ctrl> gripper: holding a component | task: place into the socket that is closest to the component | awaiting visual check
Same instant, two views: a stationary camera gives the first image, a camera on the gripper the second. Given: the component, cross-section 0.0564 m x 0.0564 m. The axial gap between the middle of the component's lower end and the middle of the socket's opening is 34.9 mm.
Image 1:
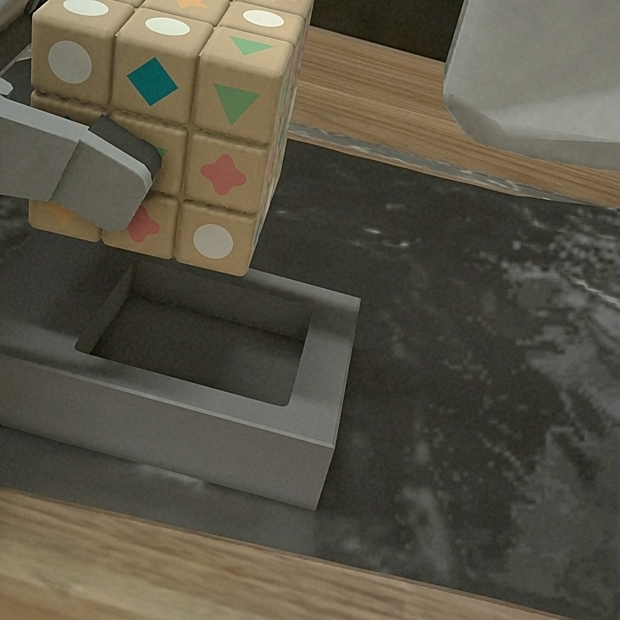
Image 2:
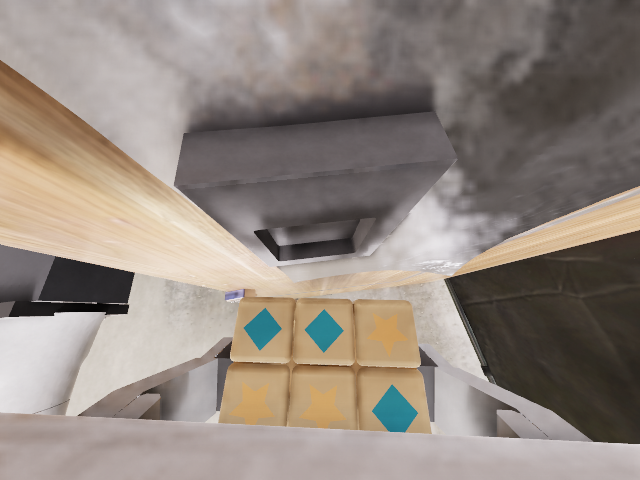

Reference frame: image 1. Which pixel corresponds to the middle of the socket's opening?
(204, 326)

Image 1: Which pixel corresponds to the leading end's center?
(164, 201)

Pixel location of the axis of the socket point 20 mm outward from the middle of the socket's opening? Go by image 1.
(217, 266)

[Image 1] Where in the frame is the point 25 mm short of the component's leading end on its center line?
(173, 118)

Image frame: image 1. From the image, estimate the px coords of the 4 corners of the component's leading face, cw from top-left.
(96, 134), (279, 177), (244, 280), (26, 229)

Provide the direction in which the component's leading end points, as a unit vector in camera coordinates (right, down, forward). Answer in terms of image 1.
[-0.19, 0.79, 0.59]

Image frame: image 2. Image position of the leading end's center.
(324, 302)

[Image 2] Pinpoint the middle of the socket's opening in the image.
(316, 244)

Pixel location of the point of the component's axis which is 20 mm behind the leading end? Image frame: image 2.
(324, 352)

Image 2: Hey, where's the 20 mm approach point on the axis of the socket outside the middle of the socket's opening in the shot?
(320, 276)

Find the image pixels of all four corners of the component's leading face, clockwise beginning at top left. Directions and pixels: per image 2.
(239, 295), (412, 299), (371, 306), (278, 304)

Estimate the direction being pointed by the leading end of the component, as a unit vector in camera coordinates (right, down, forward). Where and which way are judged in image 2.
[0.02, -0.93, 0.38]

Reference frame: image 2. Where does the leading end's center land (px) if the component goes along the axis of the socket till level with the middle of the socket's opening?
(316, 233)

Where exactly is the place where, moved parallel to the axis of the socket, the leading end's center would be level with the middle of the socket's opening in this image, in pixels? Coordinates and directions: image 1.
(145, 309)

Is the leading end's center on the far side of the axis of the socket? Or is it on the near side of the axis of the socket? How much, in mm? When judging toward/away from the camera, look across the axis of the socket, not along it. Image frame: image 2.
near side, 17.9 mm

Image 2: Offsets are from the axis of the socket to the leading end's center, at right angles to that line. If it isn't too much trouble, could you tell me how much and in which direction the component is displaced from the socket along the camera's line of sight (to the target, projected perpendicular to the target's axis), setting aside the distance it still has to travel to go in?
17.9 mm toward the camera

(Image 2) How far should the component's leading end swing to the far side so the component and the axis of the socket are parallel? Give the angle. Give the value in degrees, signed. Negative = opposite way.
-2

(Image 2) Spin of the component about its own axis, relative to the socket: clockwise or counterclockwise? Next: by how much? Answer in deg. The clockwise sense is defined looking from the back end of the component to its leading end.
counterclockwise, 1°

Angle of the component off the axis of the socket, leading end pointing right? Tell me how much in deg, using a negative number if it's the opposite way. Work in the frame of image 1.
3
